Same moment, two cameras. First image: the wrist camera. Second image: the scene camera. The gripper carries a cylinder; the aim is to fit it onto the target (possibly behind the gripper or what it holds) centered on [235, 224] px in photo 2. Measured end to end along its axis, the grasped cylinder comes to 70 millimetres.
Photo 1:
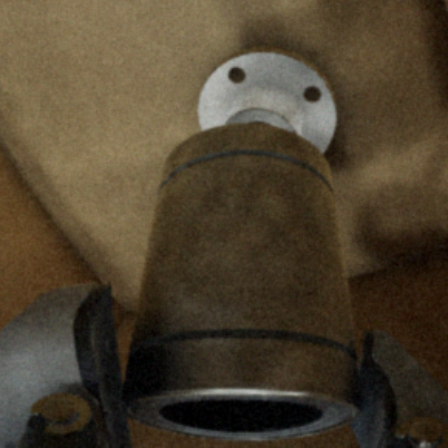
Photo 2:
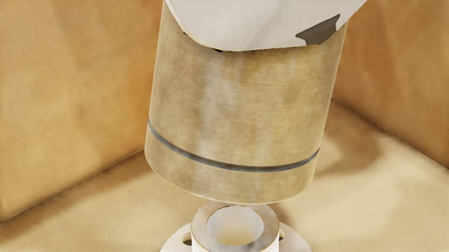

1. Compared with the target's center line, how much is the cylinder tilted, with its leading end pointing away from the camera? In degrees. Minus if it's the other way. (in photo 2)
-12
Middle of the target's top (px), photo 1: (258, 144)
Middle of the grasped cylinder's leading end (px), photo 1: (245, 185)
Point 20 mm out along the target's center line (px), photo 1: (249, 177)
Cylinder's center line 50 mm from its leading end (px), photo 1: (243, 342)
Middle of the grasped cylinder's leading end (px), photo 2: (228, 160)
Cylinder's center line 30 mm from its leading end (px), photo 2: (245, 69)
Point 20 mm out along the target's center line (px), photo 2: (234, 177)
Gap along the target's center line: 27.1 mm
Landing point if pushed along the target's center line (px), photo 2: (230, 225)
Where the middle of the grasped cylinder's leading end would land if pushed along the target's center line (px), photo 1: (258, 140)
